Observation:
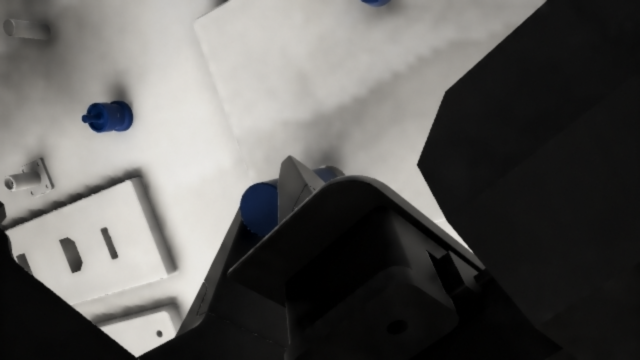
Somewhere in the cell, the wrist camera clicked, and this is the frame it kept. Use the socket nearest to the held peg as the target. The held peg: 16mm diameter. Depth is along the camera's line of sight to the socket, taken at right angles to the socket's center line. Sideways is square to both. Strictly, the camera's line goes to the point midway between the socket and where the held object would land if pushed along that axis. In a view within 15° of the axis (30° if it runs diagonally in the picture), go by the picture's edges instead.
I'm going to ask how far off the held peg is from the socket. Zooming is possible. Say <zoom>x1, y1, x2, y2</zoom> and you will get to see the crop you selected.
<zoom>250, 130, 380, 260</zoom>
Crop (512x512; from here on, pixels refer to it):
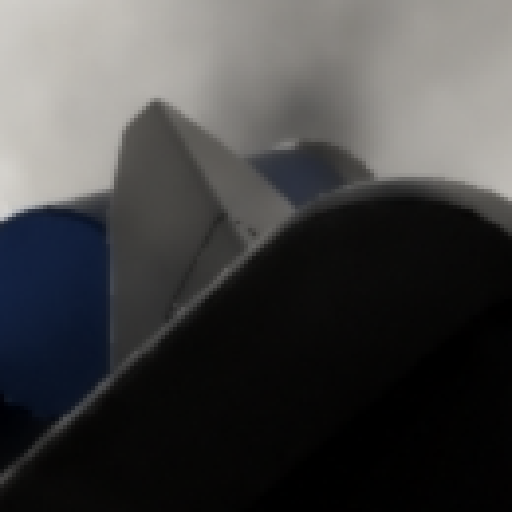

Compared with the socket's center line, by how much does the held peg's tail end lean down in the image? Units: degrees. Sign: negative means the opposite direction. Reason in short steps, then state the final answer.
Leading end at (287, 230)
30 mm back along its center line: (160, 276)
If it were straight, that would be at (163, 301)
The difference has a component of 23.3 px up in the image
At about 12.09 px/mm, that's 23.3 / 12.09 = 1.9 mm
Its tail end leans asin(1.9 / 30) = 4° that way, so its leading end points down in the image
Final answer: -4

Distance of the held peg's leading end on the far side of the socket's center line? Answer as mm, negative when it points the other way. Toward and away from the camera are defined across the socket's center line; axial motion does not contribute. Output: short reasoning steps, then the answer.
Leading end at (287, 230), socket at (309, 225)
Gap along the axis ≈ 1.1 mm
Pushed straight in, it lands at (291, 227)
Its miss has a component of 16.7 px away from the camera
Scale that way ≈ 9.42 px/mm
Offset = 16.7 / 9.42 = 1.8 mm
Final answer: 1.8

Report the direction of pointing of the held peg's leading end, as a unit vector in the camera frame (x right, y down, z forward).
[0.36, -0.11, 0.93]
